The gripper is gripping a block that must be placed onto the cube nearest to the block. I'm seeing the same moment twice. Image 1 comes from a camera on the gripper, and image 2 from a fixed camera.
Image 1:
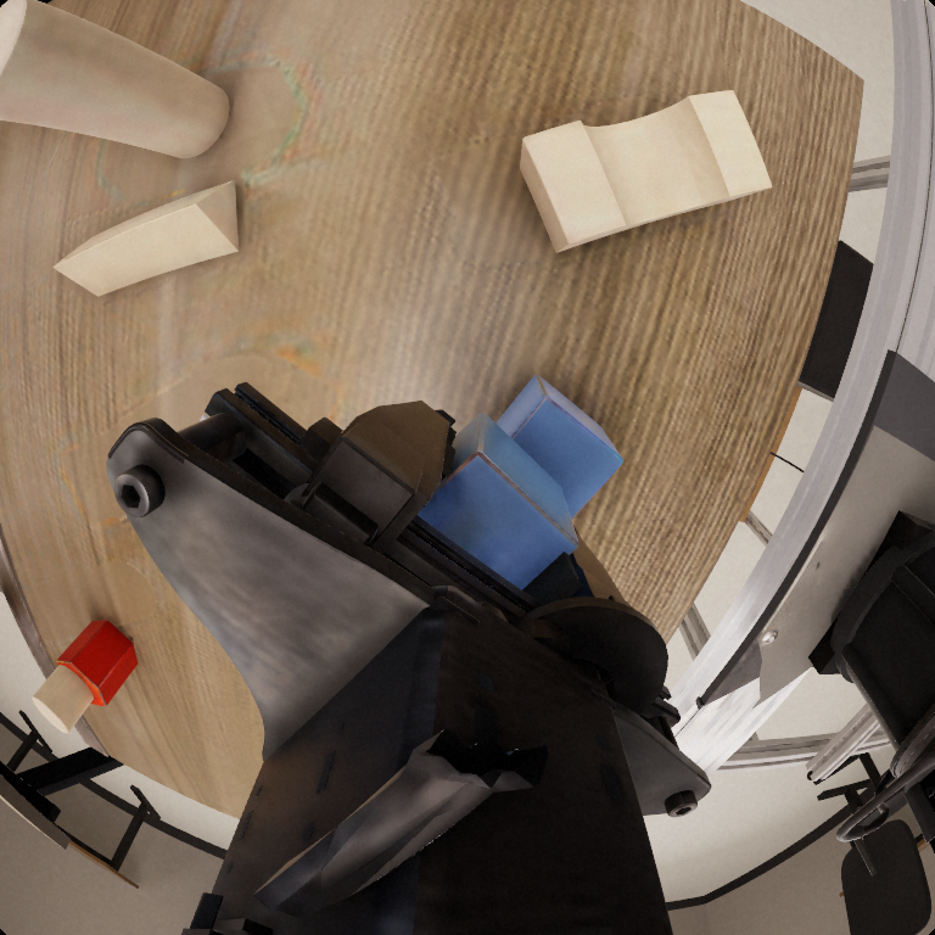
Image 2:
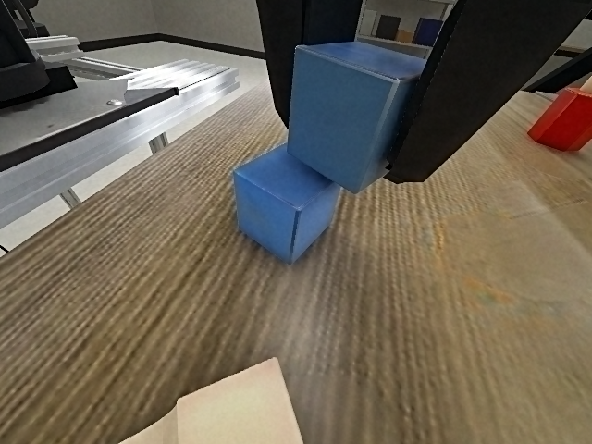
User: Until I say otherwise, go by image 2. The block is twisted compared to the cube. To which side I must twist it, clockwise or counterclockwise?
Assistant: Counterclockwise
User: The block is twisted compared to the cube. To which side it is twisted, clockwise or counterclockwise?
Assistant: Clockwise
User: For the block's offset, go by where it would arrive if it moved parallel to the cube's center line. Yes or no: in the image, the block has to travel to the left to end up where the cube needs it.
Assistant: Yes
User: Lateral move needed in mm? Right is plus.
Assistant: -18 mm
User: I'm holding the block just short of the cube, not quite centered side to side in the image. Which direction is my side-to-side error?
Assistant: Rightward.
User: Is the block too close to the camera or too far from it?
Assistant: Too far
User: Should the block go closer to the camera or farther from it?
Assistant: Closer
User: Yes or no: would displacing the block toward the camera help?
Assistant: Yes
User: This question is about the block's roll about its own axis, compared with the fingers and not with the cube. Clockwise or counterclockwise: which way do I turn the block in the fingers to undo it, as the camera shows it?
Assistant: counterclockwise
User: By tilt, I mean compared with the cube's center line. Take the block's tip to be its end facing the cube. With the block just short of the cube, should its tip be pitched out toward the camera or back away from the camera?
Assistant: Out toward the camera
